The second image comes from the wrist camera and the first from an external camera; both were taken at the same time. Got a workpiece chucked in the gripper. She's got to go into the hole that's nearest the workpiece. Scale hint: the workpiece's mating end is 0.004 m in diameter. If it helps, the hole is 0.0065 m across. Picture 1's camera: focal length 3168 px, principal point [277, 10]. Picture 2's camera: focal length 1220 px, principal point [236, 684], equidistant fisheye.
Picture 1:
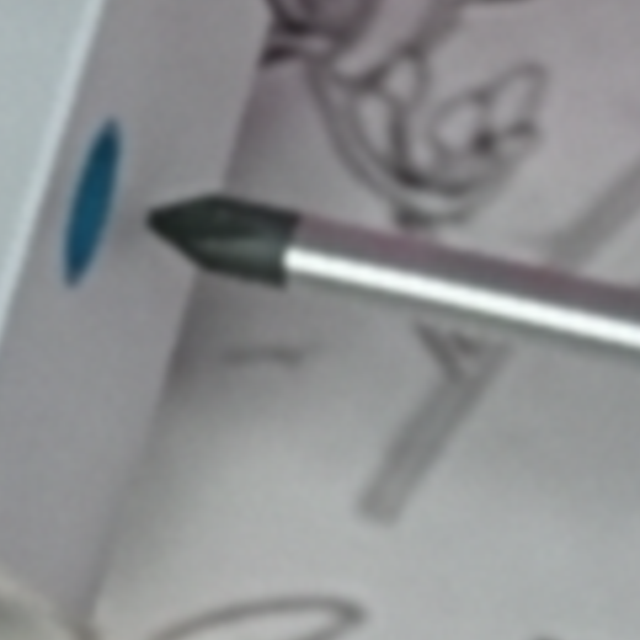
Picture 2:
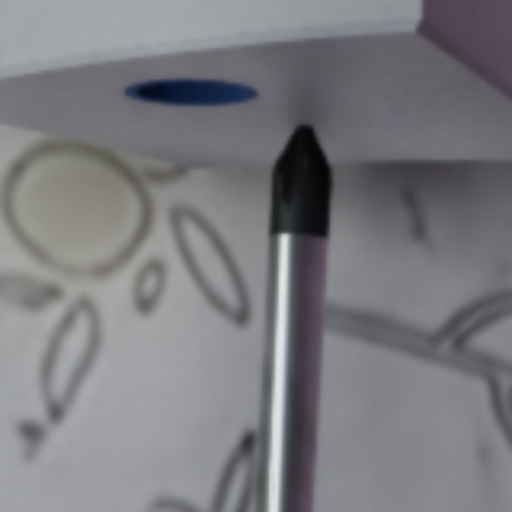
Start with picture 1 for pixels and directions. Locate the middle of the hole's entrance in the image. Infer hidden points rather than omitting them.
[92, 202]
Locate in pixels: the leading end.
[149, 217]
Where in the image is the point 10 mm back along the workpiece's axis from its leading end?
[342, 263]
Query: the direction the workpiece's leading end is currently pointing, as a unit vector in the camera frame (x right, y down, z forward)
[-0.95, -0.20, 0.25]
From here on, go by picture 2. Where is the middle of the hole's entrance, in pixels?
[190, 92]
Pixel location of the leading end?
[304, 126]
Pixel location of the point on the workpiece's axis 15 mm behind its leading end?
[292, 346]
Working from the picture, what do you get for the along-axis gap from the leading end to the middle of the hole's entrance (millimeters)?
0.3 mm
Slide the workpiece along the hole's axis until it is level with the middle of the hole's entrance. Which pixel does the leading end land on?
[304, 123]
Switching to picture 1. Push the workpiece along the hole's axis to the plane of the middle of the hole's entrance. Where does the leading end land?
[143, 216]
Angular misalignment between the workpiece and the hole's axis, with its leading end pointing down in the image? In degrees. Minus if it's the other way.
1
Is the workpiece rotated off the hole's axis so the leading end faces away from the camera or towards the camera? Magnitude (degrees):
away, 4 degrees
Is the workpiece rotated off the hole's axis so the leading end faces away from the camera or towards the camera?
away
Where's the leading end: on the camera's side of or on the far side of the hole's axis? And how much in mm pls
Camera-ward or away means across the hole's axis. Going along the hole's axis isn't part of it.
far side, 11.4 mm
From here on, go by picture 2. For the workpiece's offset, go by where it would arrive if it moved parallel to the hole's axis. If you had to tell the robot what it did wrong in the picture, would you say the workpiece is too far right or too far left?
I'd say it's too far right.
